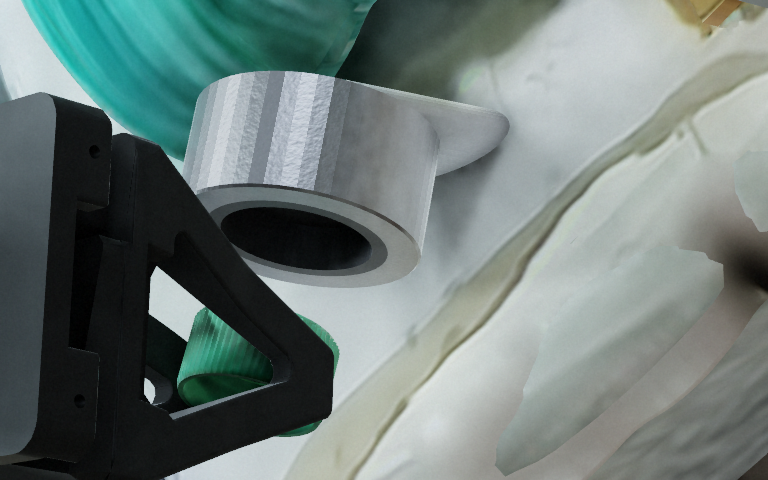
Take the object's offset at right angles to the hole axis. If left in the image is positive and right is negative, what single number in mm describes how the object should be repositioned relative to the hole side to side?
-2 mm
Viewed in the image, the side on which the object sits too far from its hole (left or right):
Left
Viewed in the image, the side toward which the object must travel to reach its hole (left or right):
Right
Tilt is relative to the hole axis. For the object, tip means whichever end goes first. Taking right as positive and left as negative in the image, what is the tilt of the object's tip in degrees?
4°
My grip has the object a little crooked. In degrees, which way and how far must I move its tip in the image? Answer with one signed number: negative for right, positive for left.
4°
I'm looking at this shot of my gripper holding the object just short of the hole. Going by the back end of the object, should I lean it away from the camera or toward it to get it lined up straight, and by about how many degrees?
Away from the camera, 3°
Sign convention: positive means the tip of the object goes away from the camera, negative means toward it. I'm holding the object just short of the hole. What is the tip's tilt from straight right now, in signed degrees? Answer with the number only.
3
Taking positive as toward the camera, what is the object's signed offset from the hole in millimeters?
+2 mm
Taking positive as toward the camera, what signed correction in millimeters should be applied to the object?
-2 mm
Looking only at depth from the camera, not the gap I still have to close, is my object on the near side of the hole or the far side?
It's on the near side.
